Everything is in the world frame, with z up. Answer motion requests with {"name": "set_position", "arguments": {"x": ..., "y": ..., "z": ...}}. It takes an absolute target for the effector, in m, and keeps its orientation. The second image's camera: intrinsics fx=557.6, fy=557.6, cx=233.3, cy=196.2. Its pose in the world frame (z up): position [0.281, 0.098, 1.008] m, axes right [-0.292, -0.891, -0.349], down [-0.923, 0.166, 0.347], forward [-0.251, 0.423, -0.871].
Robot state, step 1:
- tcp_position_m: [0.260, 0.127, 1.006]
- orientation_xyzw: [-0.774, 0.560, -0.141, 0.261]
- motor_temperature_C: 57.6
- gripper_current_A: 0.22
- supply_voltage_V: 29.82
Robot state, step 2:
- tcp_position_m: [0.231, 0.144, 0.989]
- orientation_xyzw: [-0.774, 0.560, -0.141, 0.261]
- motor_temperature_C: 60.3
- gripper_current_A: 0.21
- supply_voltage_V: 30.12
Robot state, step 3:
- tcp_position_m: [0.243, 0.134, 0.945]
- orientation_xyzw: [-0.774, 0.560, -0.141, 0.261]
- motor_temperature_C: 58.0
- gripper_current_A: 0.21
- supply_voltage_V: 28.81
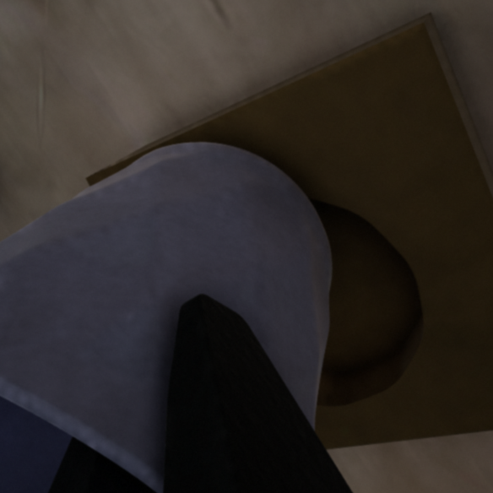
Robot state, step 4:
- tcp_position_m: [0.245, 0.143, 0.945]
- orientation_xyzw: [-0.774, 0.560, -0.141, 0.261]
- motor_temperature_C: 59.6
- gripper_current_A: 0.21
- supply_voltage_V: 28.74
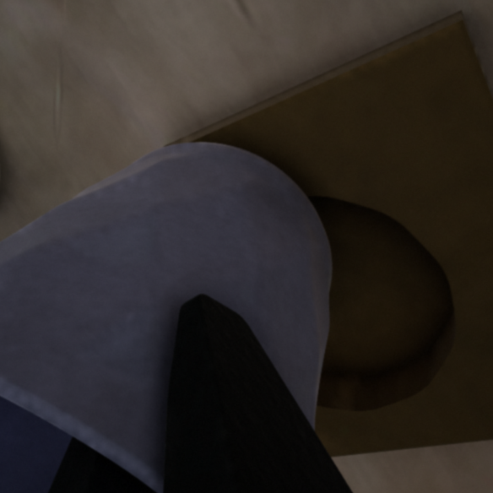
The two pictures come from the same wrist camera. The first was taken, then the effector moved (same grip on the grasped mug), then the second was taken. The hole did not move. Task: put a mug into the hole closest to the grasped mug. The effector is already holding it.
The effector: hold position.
{"name": "set_position", "arguments": {"x": 0.245, "y": 0.143, "z": 0.945}}
